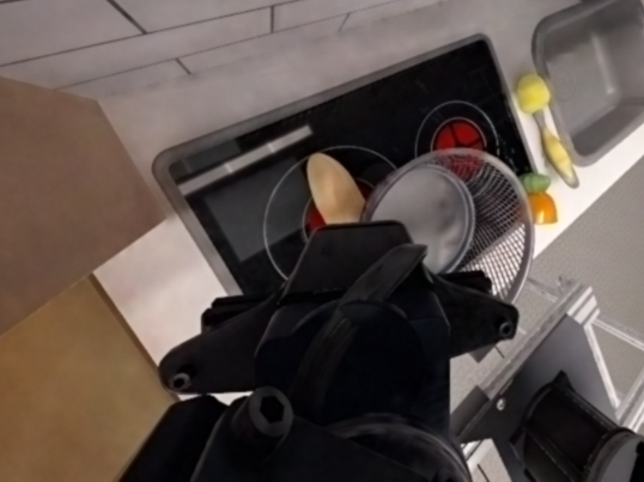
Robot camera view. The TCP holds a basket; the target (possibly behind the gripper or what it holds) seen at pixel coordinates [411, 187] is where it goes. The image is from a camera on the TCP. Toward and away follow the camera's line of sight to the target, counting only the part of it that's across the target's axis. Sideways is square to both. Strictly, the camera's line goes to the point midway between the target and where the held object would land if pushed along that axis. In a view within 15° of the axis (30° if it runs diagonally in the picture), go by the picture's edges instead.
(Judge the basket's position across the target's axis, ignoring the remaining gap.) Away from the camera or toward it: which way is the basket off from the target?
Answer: toward
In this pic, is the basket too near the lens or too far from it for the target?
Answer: Too near
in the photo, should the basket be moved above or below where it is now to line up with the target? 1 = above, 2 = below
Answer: 1
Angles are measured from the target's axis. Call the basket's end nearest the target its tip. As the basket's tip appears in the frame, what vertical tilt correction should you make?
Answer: Tip tilted down
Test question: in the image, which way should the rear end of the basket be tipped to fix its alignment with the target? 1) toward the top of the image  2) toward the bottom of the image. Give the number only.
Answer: 1
